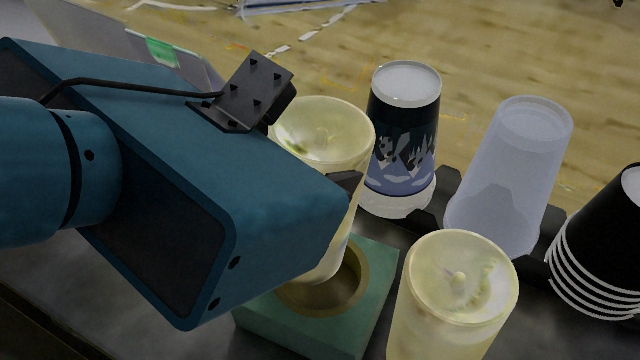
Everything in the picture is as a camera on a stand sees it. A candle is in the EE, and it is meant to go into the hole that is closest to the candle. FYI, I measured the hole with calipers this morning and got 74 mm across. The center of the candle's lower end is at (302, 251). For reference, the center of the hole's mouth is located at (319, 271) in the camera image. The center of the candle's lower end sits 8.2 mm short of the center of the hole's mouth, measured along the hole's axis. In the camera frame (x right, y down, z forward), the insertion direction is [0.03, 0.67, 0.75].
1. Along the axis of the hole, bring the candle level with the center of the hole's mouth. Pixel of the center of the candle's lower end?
(302, 256)
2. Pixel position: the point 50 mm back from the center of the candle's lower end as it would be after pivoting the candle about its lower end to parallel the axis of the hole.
(299, 217)
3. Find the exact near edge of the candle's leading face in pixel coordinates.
(304, 286)
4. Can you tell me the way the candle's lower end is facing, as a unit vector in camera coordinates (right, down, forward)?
[-0.12, 0.69, 0.72]
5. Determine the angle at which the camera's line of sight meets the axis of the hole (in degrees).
30.6°
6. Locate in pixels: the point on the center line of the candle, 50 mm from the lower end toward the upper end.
(308, 216)
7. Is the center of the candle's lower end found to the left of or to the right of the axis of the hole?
Left
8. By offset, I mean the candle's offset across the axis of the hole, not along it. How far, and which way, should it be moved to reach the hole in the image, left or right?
14.2 mm right
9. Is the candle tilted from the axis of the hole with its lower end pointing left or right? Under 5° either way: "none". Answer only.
Left
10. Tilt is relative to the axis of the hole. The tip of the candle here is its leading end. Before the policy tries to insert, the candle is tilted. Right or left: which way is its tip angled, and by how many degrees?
Left, 8.6 degrees
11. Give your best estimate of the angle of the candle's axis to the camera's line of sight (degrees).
35.2°
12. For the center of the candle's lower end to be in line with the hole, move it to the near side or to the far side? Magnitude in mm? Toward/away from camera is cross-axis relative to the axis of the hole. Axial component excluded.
Near side, 16.8 mm
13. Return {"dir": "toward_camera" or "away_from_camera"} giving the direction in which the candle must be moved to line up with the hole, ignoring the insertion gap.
{"dir": "toward_camera"}
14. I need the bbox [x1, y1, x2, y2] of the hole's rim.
[278, 236, 361, 309]
